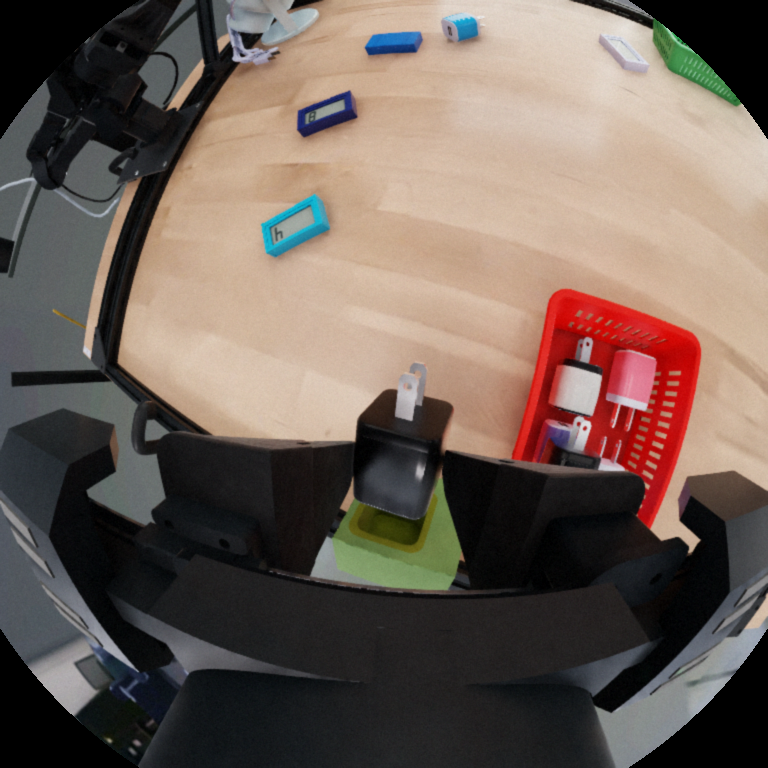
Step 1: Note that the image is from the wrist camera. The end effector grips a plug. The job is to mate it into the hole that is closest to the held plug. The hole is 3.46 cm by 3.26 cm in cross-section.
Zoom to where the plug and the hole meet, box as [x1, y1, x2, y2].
[210, 350, 520, 660]
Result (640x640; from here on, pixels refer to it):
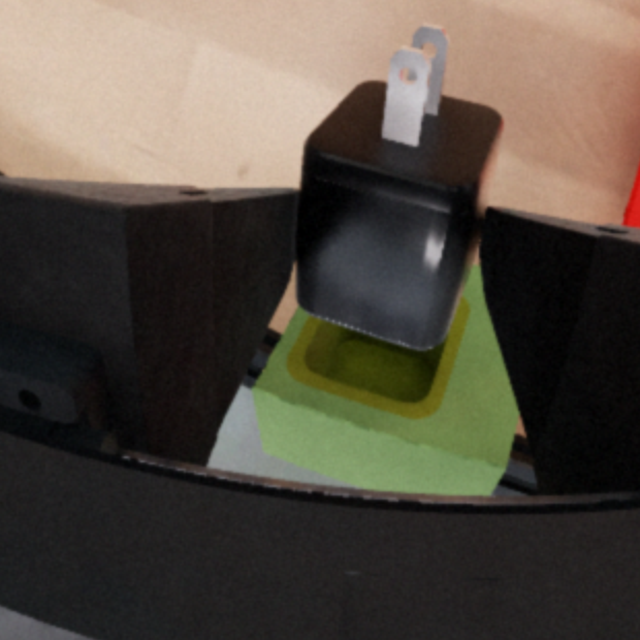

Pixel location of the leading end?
[387, 287]

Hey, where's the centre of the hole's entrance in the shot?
[382, 335]

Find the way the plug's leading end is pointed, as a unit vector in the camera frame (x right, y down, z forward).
[-0.08, 0.91, 0.40]

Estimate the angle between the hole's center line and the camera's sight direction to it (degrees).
34 degrees

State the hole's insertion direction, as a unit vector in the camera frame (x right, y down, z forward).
[-0.04, 0.84, 0.54]

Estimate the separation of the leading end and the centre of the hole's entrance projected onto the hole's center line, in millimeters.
33.9 mm

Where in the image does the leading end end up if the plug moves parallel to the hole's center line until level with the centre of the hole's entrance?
[378, 369]

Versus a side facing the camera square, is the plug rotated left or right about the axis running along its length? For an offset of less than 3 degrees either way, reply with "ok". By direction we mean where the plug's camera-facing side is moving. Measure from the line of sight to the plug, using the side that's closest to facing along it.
left

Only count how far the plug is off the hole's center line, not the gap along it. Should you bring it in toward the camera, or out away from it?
Out away from it

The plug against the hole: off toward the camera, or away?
toward the camera

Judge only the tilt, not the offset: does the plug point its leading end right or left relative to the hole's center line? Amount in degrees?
left, 2 degrees

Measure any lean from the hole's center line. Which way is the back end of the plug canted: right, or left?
It's canted right.

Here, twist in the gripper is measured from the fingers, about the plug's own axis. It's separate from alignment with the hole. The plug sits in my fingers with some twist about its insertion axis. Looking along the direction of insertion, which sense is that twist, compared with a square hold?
Clockwise

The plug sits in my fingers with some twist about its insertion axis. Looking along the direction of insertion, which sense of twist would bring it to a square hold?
Counterclockwise

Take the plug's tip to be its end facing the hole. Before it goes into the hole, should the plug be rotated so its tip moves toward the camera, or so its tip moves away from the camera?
It should be rotated so its tip moves away from the camera.

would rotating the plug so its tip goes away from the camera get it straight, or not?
yes

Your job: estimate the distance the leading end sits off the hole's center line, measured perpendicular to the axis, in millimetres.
10.7 mm
